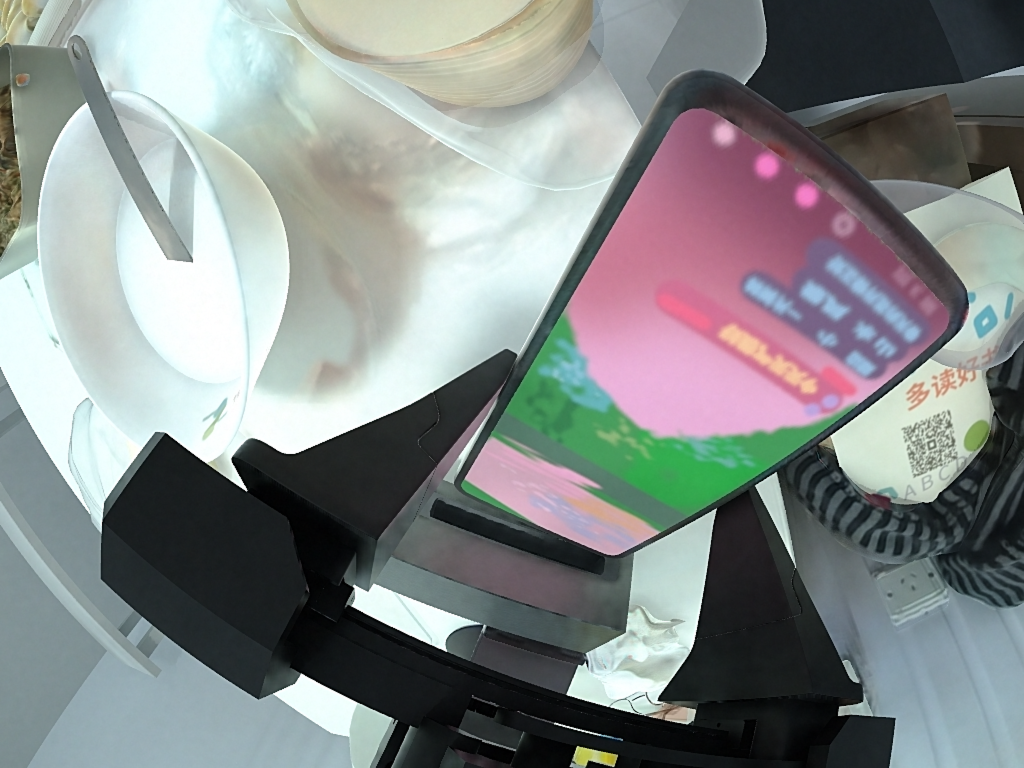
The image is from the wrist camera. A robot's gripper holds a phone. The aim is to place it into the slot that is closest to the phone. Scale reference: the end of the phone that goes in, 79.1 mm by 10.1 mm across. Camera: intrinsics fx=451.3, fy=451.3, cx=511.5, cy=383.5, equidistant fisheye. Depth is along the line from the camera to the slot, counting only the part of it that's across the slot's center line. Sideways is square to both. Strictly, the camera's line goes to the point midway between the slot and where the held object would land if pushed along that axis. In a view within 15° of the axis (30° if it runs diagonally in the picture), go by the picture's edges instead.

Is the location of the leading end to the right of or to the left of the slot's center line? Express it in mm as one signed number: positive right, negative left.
1.6
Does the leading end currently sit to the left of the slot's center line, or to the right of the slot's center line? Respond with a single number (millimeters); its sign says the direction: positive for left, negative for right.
-1.6
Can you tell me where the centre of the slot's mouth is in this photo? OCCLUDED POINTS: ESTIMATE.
[520, 537]
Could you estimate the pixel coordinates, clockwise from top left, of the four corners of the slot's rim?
[436, 495], [605, 554], [602, 576], [428, 515]
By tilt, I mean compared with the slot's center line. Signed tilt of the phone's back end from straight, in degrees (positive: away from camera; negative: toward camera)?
-6.3°
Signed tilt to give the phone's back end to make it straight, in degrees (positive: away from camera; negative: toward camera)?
+6.3°
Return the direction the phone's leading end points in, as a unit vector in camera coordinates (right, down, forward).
[-0.32, 0.56, 0.77]
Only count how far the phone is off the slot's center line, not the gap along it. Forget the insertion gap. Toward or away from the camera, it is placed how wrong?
Too far away from the camera
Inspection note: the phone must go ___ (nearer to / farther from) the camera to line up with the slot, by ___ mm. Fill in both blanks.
Nearer to, 6.2 mm
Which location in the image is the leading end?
[538, 519]
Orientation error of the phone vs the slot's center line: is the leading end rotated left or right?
Left
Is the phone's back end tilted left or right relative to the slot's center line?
Right
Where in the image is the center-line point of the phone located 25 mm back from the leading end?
[562, 498]
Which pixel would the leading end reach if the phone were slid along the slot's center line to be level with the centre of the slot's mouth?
[530, 530]
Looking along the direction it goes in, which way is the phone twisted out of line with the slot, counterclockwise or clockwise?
It's twisted 2.8° clockwise out of line.
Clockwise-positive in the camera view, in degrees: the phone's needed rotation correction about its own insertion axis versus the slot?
-2.8°
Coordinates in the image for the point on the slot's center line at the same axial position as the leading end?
[528, 527]
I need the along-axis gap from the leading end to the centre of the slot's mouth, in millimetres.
10.7 mm
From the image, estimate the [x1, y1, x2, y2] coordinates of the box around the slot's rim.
[428, 495, 605, 576]
